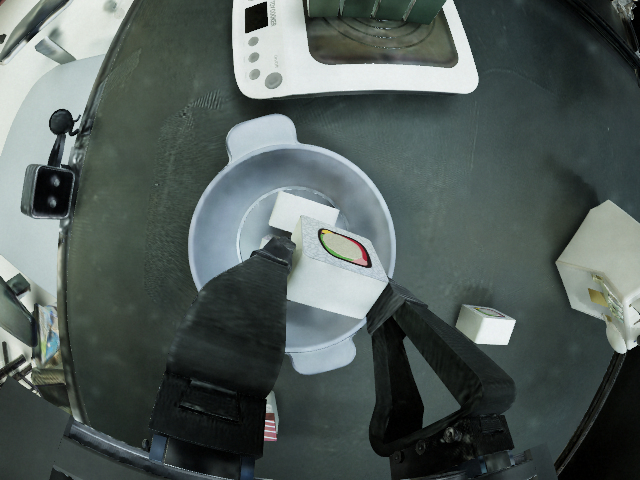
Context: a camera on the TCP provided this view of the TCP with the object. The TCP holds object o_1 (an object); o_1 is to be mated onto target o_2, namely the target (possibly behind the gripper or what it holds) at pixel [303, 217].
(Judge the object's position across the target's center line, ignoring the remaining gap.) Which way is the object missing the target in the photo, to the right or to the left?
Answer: It's missing it to the right.
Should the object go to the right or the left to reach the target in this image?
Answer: The left
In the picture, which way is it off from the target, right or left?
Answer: right
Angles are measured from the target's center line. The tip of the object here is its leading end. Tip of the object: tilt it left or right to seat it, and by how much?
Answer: Right by 2°
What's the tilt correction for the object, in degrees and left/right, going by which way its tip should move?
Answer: 2° right
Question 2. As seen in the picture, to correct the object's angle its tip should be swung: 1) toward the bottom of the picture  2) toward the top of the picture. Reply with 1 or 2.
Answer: 1
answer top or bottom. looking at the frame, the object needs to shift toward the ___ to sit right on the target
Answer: top
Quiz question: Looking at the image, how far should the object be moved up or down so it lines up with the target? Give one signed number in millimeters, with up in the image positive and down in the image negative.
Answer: +15.2 mm
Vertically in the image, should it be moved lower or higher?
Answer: Higher
